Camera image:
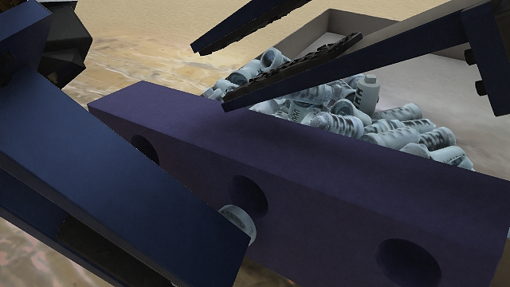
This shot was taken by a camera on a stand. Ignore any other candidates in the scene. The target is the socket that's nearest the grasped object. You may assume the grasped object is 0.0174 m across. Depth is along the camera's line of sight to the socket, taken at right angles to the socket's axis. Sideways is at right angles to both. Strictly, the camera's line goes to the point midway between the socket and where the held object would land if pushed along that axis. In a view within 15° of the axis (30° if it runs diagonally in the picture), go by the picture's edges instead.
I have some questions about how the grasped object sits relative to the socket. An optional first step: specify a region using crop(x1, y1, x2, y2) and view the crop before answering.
crop(190, 127, 350, 287)
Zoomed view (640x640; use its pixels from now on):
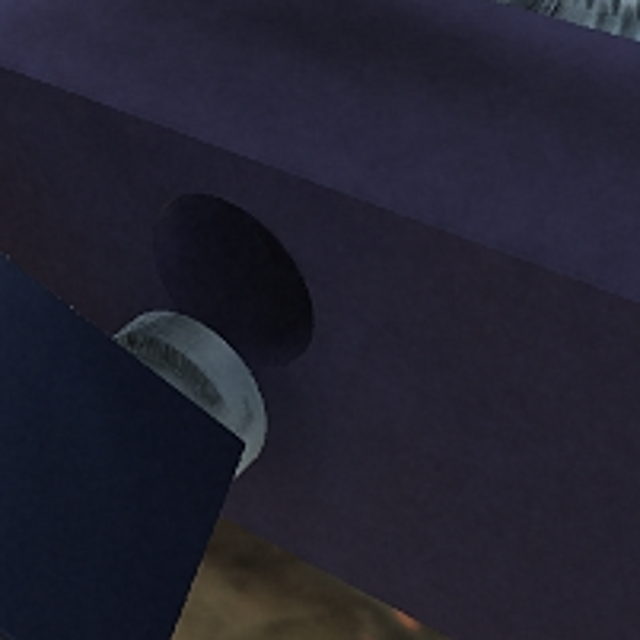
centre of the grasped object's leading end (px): (193, 389)
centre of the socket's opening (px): (230, 281)
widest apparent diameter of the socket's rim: 204 px
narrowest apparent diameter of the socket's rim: 121 px
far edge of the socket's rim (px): (188, 322)
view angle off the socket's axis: 54°
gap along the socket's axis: 3.0 mm
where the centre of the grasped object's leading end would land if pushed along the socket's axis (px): (213, 371)
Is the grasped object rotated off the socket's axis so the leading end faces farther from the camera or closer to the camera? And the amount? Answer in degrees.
5° farther
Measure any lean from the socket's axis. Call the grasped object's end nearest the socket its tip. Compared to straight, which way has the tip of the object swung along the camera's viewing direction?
Away from the camera
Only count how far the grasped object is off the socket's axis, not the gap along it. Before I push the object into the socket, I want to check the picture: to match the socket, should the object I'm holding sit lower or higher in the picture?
higher
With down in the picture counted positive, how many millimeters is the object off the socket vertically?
5.1 mm
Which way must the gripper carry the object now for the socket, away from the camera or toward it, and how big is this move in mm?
Toward the camera, 11.8 mm.
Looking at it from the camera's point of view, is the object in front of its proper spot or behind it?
behind
